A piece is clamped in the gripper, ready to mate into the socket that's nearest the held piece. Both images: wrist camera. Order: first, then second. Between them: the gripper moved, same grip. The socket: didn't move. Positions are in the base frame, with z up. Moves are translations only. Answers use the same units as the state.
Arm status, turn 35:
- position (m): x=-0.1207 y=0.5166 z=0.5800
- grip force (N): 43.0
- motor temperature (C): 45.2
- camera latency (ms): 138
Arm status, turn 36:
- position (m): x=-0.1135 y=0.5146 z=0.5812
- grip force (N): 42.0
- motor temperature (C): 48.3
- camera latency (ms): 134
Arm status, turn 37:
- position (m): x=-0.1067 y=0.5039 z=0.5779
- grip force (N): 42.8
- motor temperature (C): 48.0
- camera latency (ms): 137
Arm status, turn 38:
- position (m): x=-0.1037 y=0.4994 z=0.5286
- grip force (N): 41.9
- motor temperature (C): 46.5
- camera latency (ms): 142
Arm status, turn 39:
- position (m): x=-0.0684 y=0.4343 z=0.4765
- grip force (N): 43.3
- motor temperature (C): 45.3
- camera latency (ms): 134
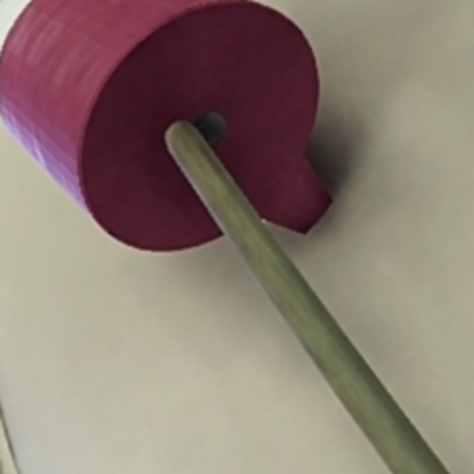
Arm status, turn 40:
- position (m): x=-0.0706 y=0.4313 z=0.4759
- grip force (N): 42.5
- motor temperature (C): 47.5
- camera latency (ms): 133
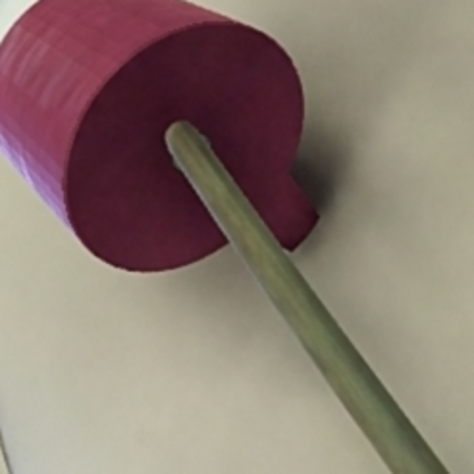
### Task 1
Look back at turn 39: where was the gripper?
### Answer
x=-0.0684 y=0.4343 z=0.4765

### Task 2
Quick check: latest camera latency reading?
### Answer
133 ms

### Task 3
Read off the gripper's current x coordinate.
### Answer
-0.0706 m
